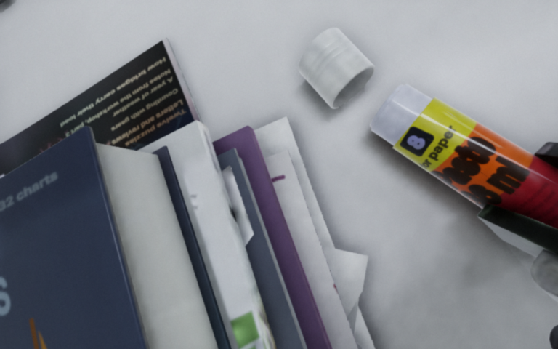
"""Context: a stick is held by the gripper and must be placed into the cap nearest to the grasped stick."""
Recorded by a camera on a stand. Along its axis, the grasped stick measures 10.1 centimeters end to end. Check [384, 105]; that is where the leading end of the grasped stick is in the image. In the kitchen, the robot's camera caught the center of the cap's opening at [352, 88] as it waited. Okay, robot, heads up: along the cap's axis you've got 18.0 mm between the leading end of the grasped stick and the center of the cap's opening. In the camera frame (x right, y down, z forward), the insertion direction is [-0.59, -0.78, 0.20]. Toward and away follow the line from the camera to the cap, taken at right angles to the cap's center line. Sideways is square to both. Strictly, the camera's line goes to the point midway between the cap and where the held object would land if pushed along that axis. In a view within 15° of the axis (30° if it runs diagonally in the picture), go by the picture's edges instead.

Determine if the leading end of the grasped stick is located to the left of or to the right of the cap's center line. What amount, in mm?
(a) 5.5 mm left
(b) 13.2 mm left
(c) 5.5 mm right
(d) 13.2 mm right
c
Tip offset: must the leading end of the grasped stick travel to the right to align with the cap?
no
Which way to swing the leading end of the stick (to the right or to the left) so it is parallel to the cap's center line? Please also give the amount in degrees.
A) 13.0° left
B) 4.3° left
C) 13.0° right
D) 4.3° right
C
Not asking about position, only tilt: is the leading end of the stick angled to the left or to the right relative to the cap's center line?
left
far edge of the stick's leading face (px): [386, 108]
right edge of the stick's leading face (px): [401, 84]
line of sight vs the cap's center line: 74.4°
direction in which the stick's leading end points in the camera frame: [-0.74, -0.62, 0.27]
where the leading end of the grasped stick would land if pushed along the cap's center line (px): [361, 81]
